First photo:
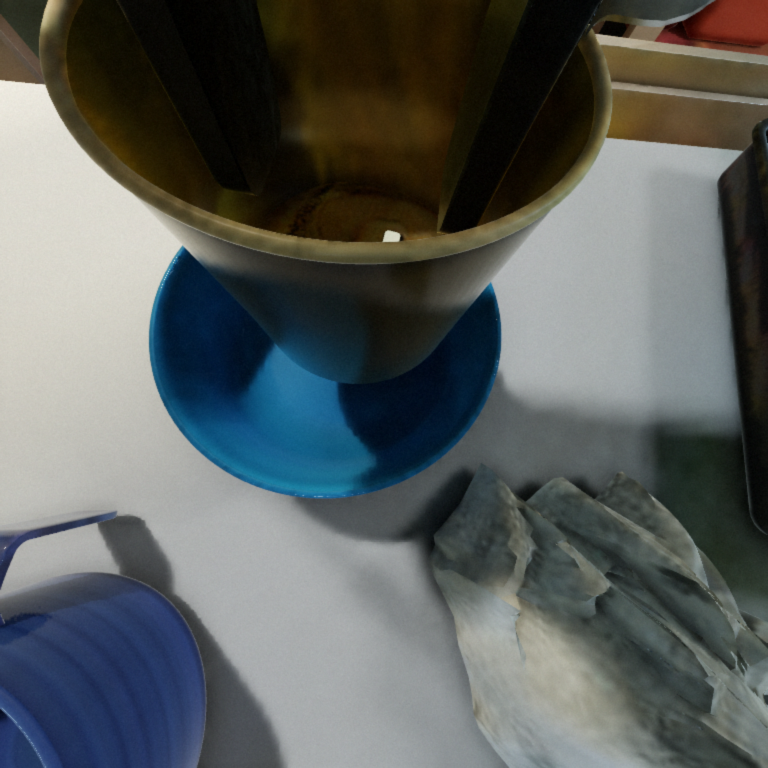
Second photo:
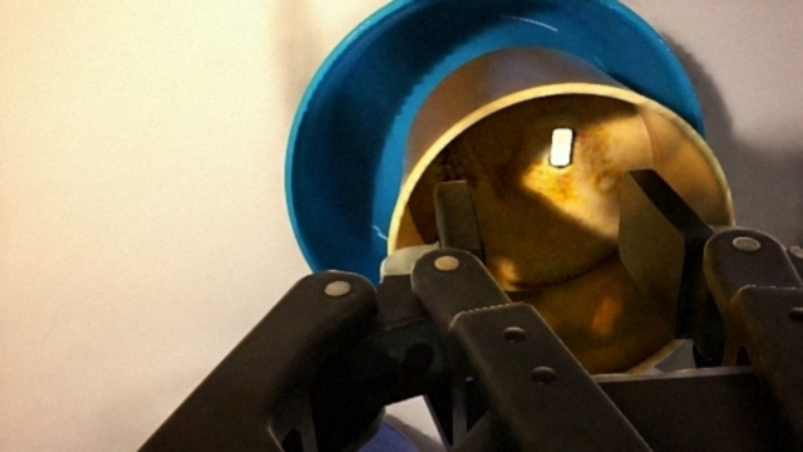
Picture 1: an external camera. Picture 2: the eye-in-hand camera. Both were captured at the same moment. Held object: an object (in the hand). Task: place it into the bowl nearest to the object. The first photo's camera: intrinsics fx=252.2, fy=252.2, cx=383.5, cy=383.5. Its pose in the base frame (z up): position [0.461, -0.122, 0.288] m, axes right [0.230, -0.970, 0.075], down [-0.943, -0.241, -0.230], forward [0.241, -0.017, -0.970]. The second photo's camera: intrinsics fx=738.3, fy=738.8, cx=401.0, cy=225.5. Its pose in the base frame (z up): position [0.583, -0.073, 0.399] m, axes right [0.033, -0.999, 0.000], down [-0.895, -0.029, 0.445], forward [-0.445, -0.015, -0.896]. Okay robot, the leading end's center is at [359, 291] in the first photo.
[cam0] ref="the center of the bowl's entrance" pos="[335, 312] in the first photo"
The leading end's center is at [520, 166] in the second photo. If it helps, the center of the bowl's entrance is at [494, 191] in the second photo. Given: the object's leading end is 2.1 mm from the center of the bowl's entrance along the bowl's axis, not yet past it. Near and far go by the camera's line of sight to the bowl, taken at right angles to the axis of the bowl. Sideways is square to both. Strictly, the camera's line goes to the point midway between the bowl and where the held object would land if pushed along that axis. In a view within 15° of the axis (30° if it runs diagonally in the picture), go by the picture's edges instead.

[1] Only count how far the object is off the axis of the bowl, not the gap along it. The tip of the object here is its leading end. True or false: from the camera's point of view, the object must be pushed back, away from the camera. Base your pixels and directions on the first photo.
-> False
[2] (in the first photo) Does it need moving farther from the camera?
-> No.
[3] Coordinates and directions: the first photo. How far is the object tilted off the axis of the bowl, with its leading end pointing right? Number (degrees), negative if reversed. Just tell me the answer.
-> -0.5
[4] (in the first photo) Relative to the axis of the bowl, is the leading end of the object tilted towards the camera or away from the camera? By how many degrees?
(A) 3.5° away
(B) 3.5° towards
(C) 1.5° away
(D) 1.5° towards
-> D
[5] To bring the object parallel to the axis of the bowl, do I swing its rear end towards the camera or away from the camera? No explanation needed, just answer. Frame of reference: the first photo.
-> towards
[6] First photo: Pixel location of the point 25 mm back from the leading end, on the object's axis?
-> [357, 229]
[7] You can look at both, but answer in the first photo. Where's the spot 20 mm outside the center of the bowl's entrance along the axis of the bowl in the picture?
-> [326, 274]
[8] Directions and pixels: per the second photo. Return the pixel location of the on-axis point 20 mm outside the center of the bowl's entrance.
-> [503, 222]
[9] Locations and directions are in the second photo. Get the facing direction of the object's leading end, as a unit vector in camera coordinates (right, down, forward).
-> [0.00, -0.42, 0.91]
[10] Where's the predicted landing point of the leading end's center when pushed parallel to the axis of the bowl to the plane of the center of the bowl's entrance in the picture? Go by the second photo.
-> [519, 163]
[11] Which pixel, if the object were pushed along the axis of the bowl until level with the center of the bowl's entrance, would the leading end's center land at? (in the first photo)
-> [359, 295]
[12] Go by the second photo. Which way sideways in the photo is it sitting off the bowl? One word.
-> right
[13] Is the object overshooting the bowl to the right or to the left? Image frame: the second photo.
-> right
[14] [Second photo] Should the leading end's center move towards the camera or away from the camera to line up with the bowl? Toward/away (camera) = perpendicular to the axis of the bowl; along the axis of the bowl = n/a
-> away
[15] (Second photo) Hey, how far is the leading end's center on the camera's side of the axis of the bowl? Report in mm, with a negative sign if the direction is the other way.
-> 5.6
